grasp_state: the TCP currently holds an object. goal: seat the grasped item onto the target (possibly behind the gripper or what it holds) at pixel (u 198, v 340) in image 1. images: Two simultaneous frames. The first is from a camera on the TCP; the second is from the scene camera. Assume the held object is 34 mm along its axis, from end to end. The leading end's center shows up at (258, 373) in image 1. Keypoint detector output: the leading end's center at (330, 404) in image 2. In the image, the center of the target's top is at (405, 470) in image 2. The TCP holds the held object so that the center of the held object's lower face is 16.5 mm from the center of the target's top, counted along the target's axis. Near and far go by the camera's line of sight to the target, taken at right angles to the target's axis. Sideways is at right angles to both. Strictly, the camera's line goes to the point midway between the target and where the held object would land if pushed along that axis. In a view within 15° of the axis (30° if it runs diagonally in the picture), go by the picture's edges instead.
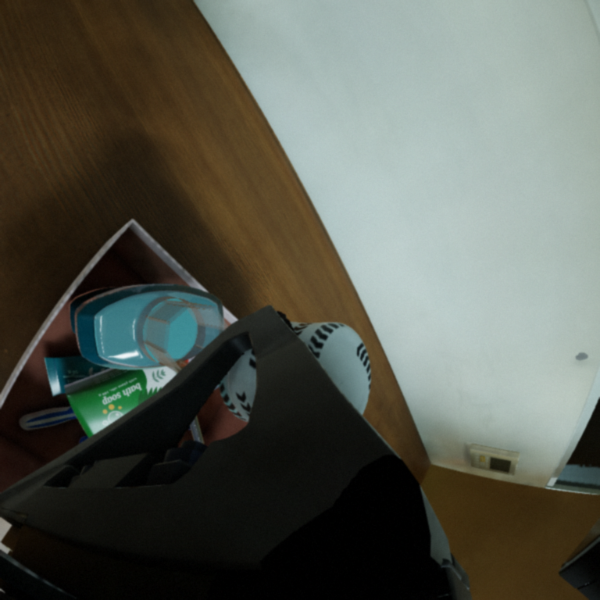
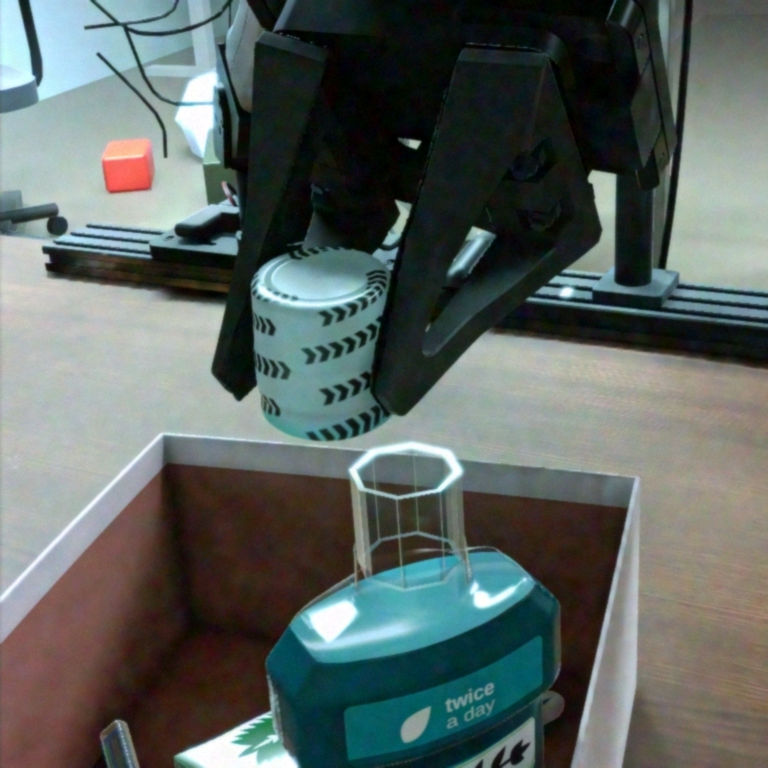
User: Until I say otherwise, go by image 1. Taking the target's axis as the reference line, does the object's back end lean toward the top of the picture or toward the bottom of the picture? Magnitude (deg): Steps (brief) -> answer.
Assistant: Leading end at (258, 373)
30 mm back along its center line: (330, 381)
If it were straight, that would be at (328, 396)
The difference has a component of 14.2 px toward the top of the picture
At about 3.8 px/mm, that's 14.2 / 3.8 = 3.7 mm
Its back end leans asin(3.7 / 30) = 7° that way, so its leading end points toward the bottom of the picture
So: up, 7°
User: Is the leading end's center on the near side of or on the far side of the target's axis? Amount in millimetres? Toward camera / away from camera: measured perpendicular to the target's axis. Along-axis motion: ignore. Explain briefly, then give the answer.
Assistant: Image 1: leading end at (258, 373), target at (198, 340)
Image 2: leading end at (330, 404), target at (405, 470)
Let g be the gap along the axis, d the offset away from image 1's camera, and s the offset downward in image 1
s ≈ 4.3 mm
In image 1 it looks 21.8 mm out along the axis: 0.46 g + 0.89 d - 0.04 s = 21.8
In image 2 it looks 16.5 mm out along the axis: 0.87 g + 0.49 s = 16.5
Solving: g = 16.5 mm, d = 16.1 mm
So: far side, 16.1 mm
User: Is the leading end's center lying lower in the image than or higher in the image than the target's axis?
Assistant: lower
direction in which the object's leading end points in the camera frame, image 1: [-0.72, 0.10, 0.69]
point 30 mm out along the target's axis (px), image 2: (397, 354)
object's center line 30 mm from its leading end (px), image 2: (322, 290)
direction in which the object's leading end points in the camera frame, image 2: [0.04, 0.84, 0.53]
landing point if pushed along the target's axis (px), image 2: (336, 466)
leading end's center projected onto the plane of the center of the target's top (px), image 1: (231, 364)
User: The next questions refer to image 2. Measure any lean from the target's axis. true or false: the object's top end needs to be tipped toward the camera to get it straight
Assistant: false
